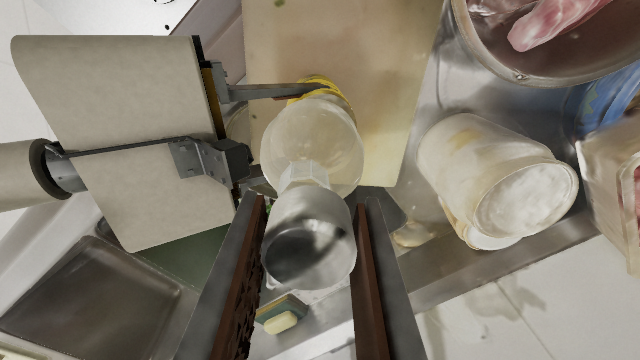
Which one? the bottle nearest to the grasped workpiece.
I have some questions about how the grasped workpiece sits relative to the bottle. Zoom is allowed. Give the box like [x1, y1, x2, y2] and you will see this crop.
[210, 140, 400, 330]
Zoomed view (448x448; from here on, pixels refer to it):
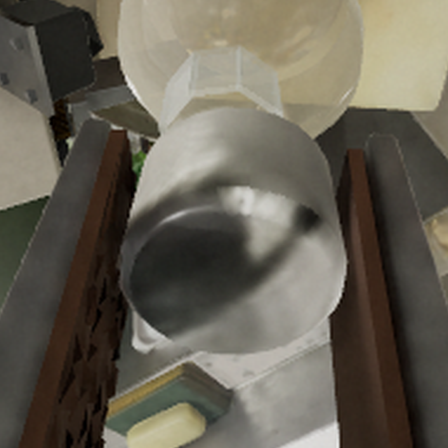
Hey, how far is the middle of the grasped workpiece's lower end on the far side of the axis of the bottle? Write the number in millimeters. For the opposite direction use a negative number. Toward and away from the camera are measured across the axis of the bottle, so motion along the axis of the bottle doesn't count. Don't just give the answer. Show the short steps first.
Leading end at (236, 188), bottle at (223, 140)
Gap along the axis ≈ 18.0 mm
Pushed straight on, it lands at (236, 125)
Its miss has a component of 15.1 px nearer to the camera
Scale that way ≈ 4.45 px/mm
Offset = 15.1 / 4.45 = 3.4 mm
Answer: -3.4
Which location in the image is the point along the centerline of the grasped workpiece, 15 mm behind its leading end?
(233, 260)
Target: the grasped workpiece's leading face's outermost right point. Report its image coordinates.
(331, 191)
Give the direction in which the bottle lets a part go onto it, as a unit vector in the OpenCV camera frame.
[-0.03, -0.50, 0.86]
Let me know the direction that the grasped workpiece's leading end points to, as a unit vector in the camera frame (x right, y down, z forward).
[-0.01, -0.50, 0.87]
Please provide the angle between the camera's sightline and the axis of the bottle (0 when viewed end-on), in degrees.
35
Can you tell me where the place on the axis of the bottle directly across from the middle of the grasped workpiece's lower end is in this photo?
(220, 205)
